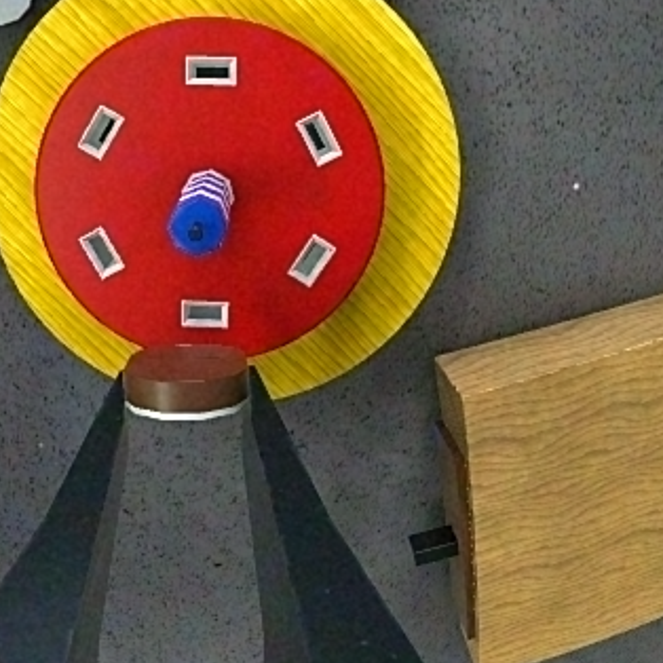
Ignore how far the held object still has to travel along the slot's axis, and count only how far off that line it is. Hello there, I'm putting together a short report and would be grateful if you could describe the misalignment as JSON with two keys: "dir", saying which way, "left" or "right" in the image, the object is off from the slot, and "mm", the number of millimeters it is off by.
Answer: {"dir": "left", "mm": 2}

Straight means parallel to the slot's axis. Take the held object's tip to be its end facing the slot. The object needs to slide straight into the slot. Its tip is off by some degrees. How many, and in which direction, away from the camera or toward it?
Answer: 9 degrees, away from the camera.

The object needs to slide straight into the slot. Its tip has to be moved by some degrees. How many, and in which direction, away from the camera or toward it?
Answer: 9 degrees, toward the camera.

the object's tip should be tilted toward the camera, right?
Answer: yes
